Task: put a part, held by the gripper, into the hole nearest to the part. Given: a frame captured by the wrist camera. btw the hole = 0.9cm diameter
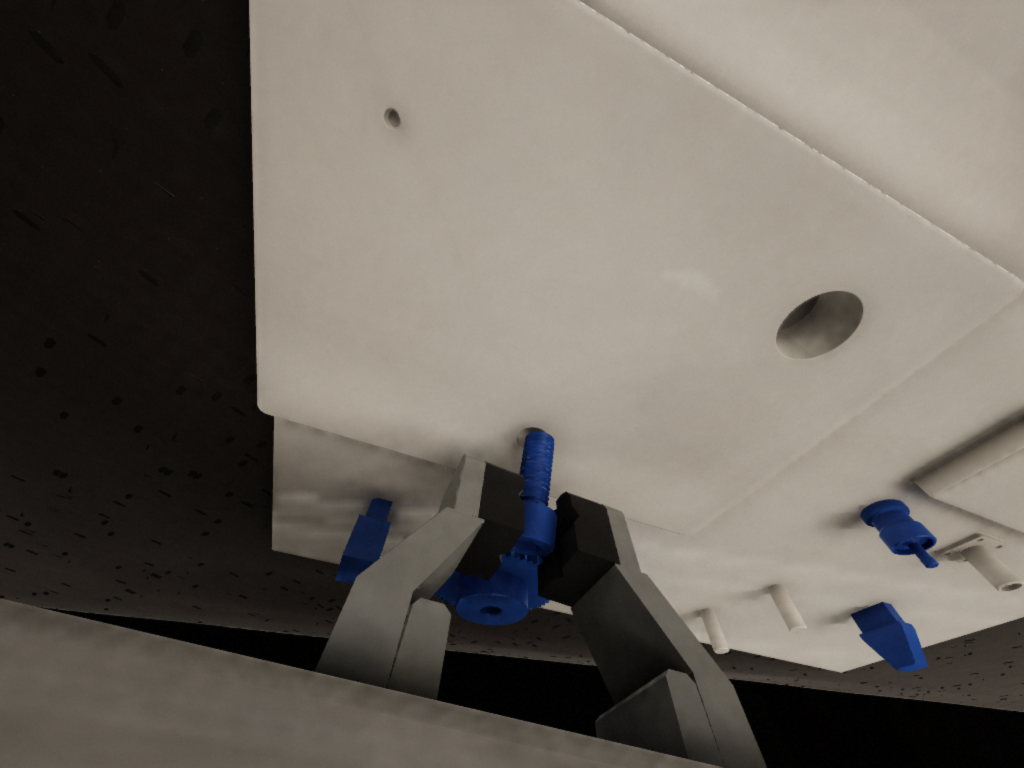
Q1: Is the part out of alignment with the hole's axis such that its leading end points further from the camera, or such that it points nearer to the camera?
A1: Nearer
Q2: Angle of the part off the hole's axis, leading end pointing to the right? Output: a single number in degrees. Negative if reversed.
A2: 9
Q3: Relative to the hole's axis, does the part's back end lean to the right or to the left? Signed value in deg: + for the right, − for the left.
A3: -9
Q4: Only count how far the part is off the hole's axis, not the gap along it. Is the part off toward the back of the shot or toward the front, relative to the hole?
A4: Toward the front
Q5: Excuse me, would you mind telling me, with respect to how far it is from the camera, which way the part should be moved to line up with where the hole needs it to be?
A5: Farther from the camera
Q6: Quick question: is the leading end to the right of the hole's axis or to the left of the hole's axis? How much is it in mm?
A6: Right, 2 mm
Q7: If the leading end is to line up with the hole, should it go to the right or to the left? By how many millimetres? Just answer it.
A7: Left, 2 mm
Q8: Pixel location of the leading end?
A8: [539, 440]
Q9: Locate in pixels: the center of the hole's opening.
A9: [532, 439]
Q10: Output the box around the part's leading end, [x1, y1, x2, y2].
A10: [525, 431, 554, 448]
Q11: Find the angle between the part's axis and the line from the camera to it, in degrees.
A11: 57°
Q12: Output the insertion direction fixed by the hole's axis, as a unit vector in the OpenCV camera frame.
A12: [0.03, -0.59, 0.80]
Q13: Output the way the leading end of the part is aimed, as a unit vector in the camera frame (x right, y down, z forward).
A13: [0.17, -0.74, 0.65]
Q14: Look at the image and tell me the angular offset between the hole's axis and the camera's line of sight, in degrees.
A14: 45°
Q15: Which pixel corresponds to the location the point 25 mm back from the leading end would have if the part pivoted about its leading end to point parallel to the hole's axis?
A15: [543, 522]
